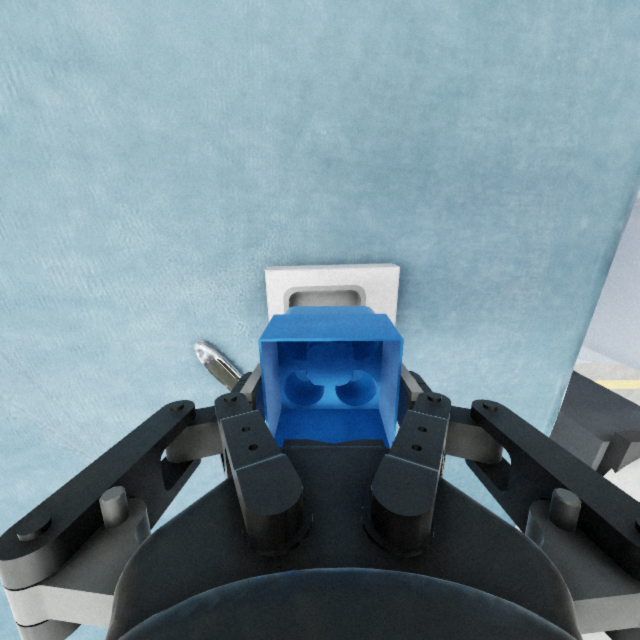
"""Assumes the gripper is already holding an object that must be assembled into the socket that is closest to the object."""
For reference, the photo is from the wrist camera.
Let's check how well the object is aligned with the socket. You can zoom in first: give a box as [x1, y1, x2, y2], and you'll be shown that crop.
[220, 240, 420, 440]
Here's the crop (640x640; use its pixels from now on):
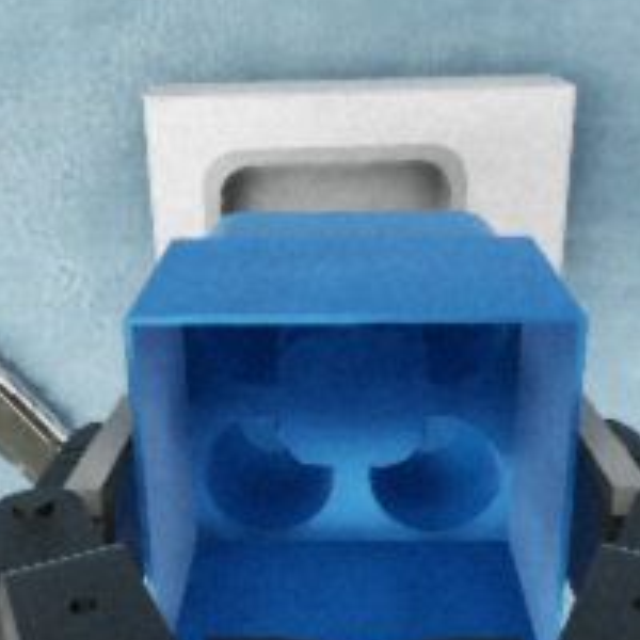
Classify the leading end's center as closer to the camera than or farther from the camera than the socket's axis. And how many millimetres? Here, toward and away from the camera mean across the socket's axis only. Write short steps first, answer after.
Leading end at x=350, y=349, socket at x=337, y=272
Gap along the axis ≈ 59.0 mm
Pushed straight in, it lands at x=325, y=254
Its miss has a component of 20.2 px closer to the camera
Scale that way ≈ 3.49 px/mm
Offset = 20.2 / 3.49 = 5.8 mm
Answer: Closer, 5.8 mm
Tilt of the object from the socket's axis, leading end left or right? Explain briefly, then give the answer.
Leading end at x=350, y=349
50 mm back along its center line: x=353, y=486
If it were straight, that would be at x=386, y=489
The difference has a component of 31.0 px left
At about 6.57 px/mm, that's 31.0 / 6.57 = 4.7 mm
Its back end leans asin(4.7 / 50) = 5° that way, so its leading end points right
Answer: Right
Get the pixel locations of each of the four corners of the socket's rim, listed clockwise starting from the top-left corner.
x=217, y=166, x=452, y=158, x=444, y=369, x=229, y=379
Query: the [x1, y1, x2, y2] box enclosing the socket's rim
[217, 158, 452, 379]
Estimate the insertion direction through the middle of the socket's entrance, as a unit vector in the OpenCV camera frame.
[-0.08, -0.33, 0.94]
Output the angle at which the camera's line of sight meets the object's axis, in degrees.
25 degrees
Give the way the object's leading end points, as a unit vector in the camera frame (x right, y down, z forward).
[0.02, -0.32, 0.95]
